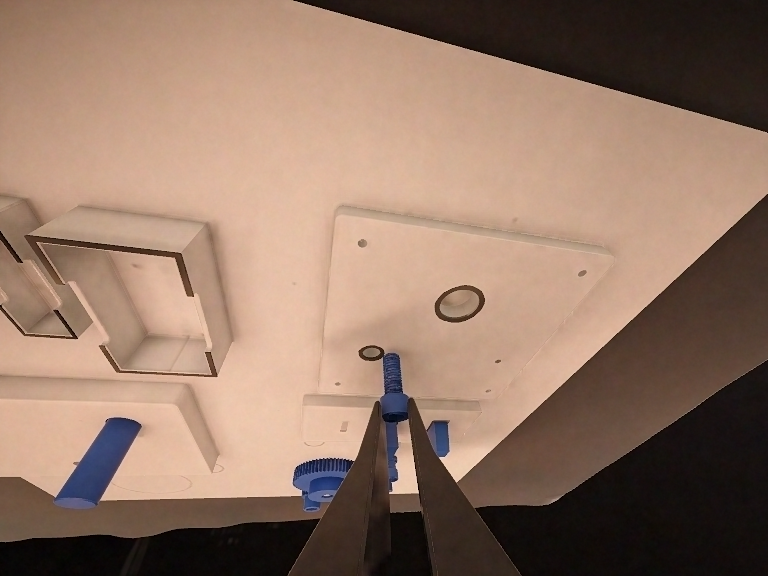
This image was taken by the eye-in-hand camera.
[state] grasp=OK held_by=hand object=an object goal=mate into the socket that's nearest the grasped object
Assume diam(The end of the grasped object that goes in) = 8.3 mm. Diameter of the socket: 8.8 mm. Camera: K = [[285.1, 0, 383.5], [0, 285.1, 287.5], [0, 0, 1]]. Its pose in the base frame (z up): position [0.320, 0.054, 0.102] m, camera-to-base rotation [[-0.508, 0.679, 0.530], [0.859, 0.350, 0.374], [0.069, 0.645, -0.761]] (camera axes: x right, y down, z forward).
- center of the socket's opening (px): (371, 353)
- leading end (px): (391, 357)
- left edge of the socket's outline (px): (362, 354)
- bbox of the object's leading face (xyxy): [382, 352, 399, 361]
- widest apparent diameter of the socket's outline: 18 px
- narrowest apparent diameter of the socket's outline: 11 px
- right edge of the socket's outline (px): (380, 352)
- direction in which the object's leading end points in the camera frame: [-0.05, -0.73, 0.69]
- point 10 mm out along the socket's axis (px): (372, 371)
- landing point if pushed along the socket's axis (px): (390, 352)
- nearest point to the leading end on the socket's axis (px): (371, 358)
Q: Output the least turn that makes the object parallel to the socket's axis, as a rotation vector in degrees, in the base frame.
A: [2, -6, 0]
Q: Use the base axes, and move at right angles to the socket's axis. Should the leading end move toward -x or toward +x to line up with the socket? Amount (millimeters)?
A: +x, 5 mm
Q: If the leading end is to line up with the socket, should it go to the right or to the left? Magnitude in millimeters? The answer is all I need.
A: left, 9 mm
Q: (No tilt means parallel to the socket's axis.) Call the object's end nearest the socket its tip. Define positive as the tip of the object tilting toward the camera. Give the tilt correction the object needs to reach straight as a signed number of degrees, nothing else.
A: -6
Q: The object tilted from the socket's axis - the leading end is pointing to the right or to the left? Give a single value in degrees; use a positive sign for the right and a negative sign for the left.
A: 1
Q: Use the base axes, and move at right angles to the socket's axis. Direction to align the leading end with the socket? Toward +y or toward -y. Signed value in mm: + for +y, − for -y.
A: -8
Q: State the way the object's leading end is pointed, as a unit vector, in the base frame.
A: [-0.10, -0.04, -0.99]
